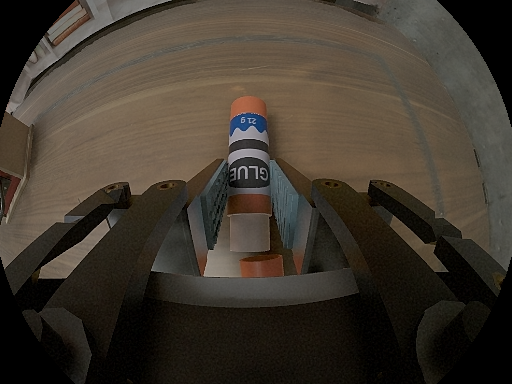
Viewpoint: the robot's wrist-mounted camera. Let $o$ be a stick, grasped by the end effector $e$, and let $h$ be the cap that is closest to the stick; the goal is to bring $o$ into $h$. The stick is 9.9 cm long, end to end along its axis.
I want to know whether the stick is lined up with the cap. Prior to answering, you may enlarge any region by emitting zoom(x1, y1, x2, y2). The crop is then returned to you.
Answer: zoom(170, 90, 360, 280)
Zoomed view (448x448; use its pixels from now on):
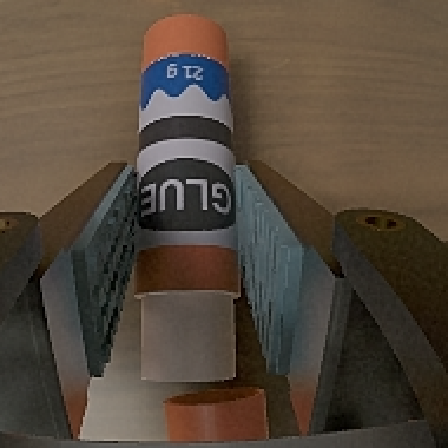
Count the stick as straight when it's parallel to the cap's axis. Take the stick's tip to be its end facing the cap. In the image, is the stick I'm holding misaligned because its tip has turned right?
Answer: No
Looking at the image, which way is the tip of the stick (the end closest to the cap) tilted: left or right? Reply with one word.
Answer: left
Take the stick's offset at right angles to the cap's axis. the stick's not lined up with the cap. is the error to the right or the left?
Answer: to the left
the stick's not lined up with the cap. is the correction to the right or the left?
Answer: to the right
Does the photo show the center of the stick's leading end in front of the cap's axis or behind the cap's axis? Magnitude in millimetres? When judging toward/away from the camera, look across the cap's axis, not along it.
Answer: Hard to tell from this view: somewhere between 14.0 mm in front and 4.0 mm behind. I'd look again from closer, or from another side.
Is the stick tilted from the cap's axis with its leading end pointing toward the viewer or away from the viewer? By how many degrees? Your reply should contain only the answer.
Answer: Toward, 1°
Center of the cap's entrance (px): (214, 396)
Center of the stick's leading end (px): (188, 377)
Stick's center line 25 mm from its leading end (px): (187, 277)
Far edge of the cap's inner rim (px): (212, 390)
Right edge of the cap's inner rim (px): (259, 390)
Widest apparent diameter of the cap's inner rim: 90 px
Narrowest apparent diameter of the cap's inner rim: 13 px
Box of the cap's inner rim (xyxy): [169, 388, 259, 404]
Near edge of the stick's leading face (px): (187, 382)
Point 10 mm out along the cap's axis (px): (210, 358)
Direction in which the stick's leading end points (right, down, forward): [0.02, 0.97, -0.23]
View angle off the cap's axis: 82°
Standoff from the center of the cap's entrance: 6.0 mm
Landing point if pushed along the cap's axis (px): (191, 401)
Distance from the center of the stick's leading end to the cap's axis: 8.0 mm
